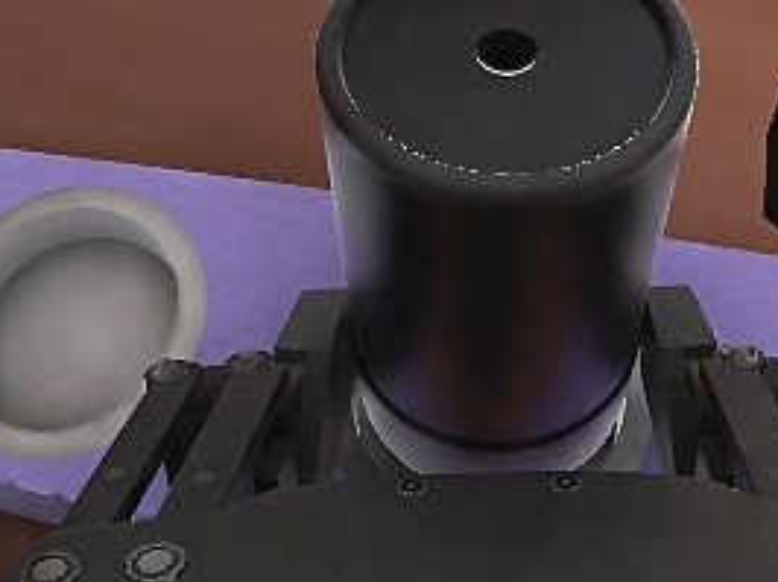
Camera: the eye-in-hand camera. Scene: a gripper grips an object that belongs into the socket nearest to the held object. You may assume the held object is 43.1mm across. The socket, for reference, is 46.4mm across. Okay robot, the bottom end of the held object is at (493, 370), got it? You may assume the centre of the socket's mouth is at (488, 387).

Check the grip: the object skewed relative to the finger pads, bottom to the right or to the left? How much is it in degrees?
1.7 degrees left
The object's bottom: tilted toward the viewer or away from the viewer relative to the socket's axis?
toward
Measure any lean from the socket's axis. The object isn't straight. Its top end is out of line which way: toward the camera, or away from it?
away
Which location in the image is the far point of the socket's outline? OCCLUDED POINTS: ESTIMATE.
(493, 266)
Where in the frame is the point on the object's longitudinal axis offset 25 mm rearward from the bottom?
(496, 291)
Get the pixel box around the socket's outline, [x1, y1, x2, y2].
[351, 267, 625, 519]
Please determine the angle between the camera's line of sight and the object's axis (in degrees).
26.7
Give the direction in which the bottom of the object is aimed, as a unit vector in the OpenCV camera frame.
[0.02, 0.52, 0.85]
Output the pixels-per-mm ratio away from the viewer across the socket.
5.5
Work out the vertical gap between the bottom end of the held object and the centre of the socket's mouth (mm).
7.1
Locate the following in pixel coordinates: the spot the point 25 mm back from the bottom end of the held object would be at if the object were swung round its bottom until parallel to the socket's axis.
(496, 299)
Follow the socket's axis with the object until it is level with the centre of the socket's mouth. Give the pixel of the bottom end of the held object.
(492, 387)
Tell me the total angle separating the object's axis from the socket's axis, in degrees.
3.2
